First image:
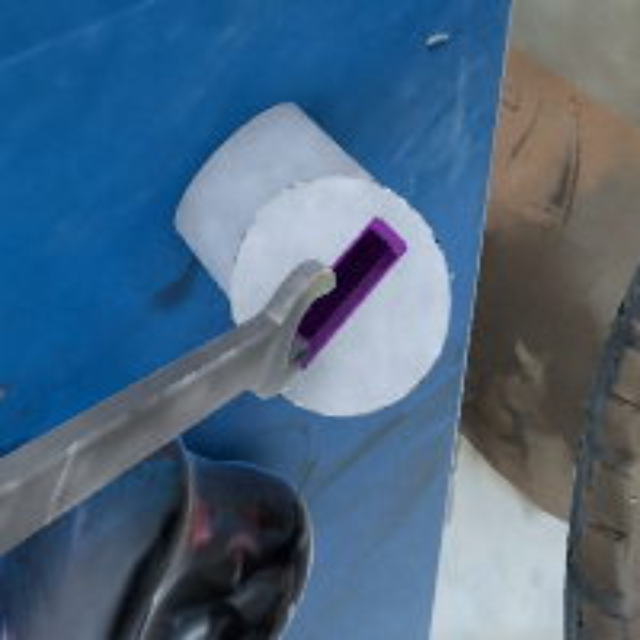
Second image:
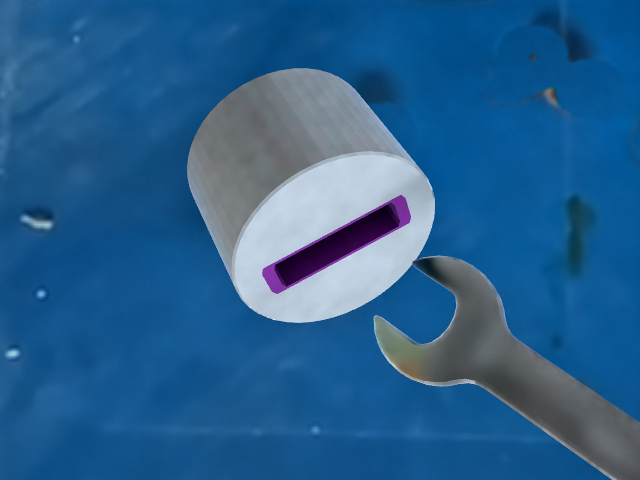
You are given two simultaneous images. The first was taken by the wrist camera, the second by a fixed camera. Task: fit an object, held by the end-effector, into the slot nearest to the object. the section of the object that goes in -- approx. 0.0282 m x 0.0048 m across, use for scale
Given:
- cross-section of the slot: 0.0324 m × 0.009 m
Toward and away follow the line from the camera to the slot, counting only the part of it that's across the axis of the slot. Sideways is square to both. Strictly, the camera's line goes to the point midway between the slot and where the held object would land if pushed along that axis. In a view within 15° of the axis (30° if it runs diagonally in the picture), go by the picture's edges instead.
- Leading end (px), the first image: [314, 312]
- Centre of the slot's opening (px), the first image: [339, 291]
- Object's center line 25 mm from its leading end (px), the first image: [261, 345]
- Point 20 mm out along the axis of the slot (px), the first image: [341, 302]
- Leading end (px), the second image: [395, 290]
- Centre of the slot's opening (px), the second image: [338, 245]
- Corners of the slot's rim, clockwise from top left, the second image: [272, 266], [393, 201], [401, 224], [284, 288]
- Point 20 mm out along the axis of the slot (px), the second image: [374, 303]
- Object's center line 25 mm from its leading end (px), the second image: [487, 354]
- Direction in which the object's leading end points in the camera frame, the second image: [-0.74, -0.52, 0.42]
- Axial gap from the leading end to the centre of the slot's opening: 17.7 mm
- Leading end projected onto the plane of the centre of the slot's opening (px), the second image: [362, 240]
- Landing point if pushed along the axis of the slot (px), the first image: [315, 302]

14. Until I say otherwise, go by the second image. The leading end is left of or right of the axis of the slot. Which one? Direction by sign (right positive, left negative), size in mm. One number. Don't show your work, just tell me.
5.5

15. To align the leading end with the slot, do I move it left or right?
Left

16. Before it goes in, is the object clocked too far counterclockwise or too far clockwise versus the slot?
counterclockwise

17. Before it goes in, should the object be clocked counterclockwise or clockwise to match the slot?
clockwise

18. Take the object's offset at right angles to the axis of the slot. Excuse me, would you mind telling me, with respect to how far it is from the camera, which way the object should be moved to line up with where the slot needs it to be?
Nearer the camera

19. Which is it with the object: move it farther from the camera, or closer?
Move it closer to the camera, 3.3 mm.

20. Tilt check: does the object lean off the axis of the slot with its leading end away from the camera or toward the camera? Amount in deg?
Toward, 16°

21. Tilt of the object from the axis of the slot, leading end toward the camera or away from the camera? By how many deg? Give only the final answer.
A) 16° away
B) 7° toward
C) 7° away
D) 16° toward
D
